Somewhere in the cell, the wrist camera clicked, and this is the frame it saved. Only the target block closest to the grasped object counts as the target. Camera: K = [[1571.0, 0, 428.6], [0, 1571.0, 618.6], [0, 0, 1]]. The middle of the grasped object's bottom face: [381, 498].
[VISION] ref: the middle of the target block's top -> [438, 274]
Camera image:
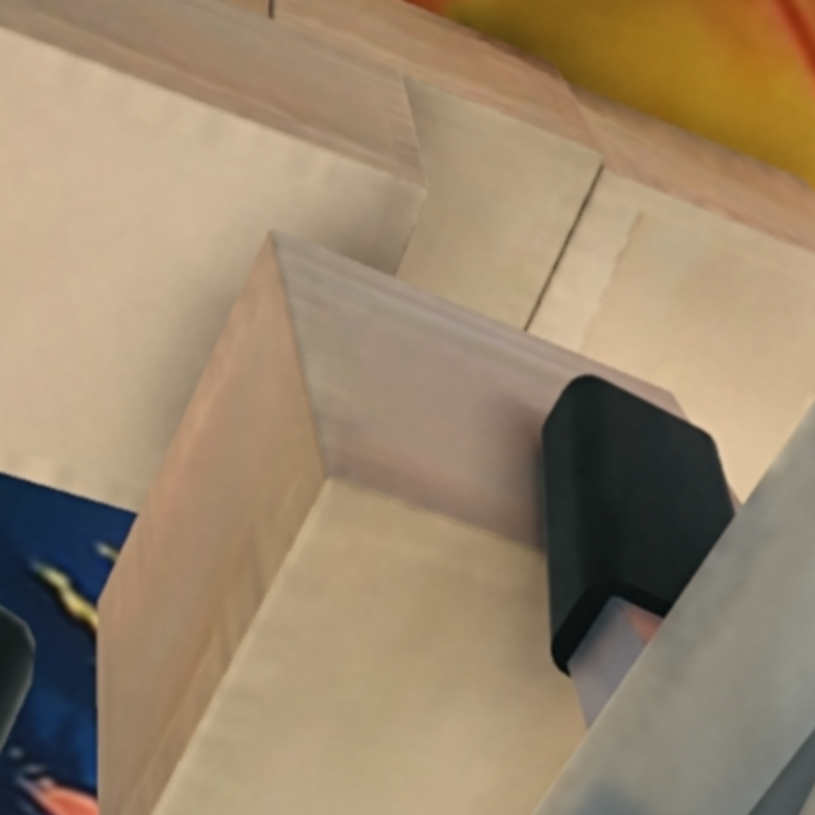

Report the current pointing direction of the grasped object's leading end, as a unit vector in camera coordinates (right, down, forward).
[-0.17, -0.58, 0.79]
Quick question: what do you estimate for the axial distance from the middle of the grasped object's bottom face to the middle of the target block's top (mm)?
71.7
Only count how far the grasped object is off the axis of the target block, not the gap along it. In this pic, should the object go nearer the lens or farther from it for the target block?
Nearer
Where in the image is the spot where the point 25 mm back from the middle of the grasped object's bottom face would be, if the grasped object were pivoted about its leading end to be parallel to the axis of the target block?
[392, 599]
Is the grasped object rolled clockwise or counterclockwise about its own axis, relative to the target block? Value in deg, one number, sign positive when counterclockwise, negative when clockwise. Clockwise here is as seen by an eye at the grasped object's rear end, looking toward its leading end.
-5
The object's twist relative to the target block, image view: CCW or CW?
CW
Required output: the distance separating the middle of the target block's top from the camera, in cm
27.5 cm
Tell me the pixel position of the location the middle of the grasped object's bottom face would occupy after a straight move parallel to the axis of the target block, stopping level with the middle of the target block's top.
[359, 295]
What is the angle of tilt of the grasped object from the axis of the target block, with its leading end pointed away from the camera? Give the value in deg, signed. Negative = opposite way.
-3
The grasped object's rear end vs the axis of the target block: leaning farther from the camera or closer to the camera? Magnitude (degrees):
3° farther
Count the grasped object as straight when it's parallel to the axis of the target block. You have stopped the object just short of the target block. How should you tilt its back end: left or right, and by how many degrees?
Left, 5°
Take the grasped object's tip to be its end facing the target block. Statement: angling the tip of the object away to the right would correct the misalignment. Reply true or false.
true
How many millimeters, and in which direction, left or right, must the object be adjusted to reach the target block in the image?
13.9 mm, right
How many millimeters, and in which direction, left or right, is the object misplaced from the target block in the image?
13.9 mm, left
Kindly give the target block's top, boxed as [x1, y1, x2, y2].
[278, 70, 609, 451]
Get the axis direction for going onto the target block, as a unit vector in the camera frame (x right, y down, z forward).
[-0.08, -0.55, 0.83]
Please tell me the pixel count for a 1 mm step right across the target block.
5.8
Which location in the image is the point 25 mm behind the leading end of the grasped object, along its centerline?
[411, 606]
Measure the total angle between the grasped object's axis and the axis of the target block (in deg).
6
